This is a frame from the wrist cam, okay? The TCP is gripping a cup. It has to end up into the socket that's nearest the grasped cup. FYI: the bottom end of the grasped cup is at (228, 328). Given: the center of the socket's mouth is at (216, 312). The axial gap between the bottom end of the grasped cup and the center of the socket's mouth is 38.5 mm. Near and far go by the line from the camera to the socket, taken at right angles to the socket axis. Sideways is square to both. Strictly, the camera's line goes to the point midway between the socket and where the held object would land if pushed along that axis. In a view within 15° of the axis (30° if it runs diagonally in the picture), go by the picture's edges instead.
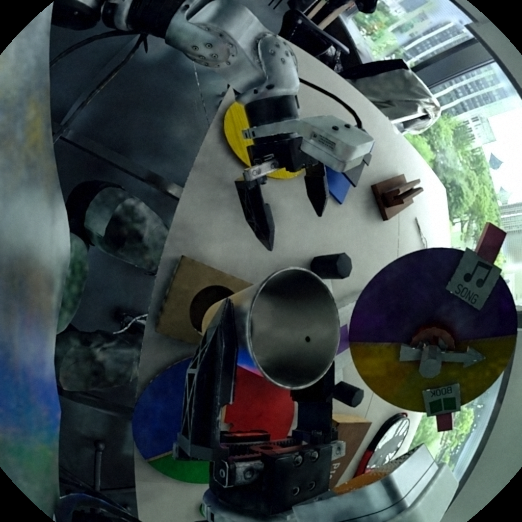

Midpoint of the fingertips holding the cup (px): (269, 313)
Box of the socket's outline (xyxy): [189, 285, 241, 338]
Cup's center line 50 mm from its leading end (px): (264, 328)
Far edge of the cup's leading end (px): (250, 340)
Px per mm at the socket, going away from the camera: 1.0
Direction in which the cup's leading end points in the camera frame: [-0.55, 0.24, 0.80]

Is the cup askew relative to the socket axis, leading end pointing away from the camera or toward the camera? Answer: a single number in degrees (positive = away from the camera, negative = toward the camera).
0

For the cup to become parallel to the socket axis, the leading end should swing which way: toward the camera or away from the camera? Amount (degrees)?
0 degrees

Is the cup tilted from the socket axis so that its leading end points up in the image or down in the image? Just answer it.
Down

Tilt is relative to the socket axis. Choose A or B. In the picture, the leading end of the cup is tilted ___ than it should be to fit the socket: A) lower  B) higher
A
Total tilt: 13 degrees
